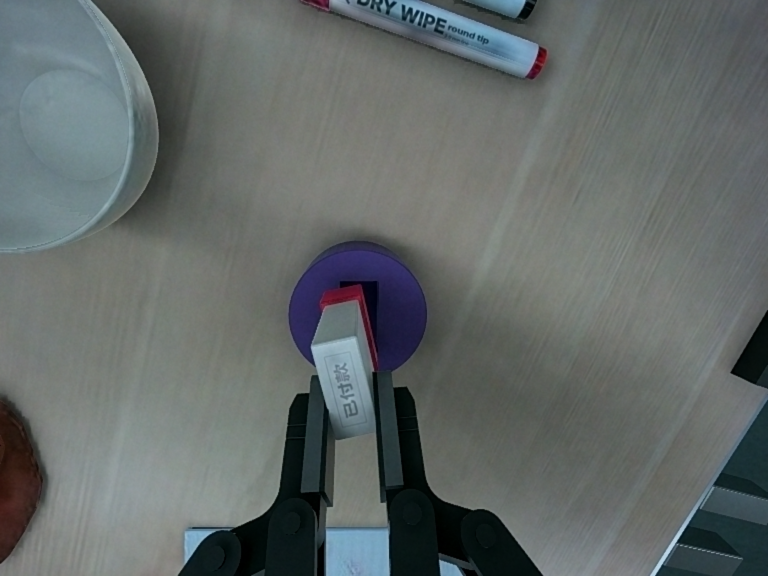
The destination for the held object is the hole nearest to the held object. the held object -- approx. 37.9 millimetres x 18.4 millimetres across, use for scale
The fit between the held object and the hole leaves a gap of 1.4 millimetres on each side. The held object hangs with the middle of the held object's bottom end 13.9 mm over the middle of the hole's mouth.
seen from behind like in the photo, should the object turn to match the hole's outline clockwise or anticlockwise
clockwise

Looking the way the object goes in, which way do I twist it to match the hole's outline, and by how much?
Clockwise, 12°

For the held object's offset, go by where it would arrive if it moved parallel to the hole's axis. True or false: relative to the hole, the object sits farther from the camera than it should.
False

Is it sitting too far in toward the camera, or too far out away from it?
Too far in toward the camera

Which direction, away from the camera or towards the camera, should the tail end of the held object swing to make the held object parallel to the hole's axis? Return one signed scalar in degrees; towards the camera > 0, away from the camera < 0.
-1

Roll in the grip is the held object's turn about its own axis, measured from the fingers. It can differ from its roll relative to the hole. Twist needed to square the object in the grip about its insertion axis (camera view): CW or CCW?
CW

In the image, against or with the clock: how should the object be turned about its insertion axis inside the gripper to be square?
with the clock

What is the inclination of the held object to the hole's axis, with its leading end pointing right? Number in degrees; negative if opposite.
1
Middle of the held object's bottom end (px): [351, 323]
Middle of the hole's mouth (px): [358, 318]
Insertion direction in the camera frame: [-0.08, -0.25, 0.97]
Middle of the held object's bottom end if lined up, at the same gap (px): [359, 327]
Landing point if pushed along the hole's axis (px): [351, 315]
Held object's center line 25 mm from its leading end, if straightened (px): [350, 343]
